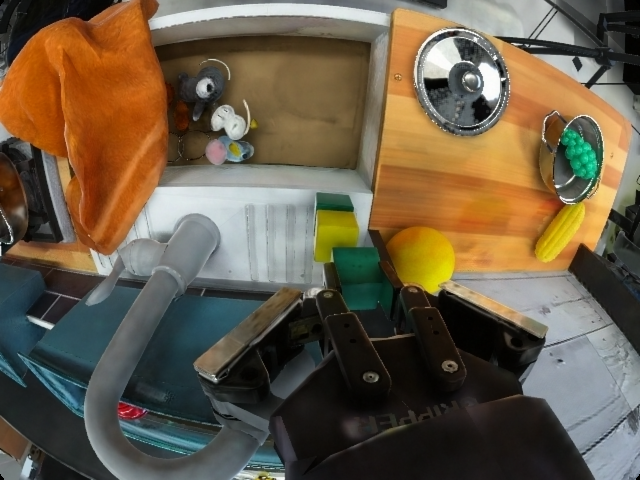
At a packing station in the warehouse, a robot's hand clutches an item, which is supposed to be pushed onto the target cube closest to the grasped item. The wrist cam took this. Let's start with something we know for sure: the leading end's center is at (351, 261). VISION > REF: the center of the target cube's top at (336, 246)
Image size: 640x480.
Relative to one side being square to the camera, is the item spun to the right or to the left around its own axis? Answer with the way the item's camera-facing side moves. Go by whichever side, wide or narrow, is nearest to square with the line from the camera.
right

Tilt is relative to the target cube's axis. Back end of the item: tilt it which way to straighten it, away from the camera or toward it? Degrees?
Toward the camera, 14°

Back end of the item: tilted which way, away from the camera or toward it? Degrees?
Away from the camera, 14°

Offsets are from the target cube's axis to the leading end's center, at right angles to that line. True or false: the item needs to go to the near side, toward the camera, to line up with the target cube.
True

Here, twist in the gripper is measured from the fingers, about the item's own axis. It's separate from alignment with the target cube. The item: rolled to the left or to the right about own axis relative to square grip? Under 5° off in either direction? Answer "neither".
neither

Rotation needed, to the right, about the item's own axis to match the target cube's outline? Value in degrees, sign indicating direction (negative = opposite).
2

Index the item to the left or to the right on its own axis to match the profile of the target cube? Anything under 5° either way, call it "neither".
neither
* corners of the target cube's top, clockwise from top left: (317, 226), (359, 229), (353, 264), (314, 262)
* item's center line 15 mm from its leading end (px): (354, 279)
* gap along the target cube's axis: 12.1 mm
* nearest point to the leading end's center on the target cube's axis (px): (337, 256)
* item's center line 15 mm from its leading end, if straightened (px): (354, 275)
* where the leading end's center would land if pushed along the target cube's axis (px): (349, 252)
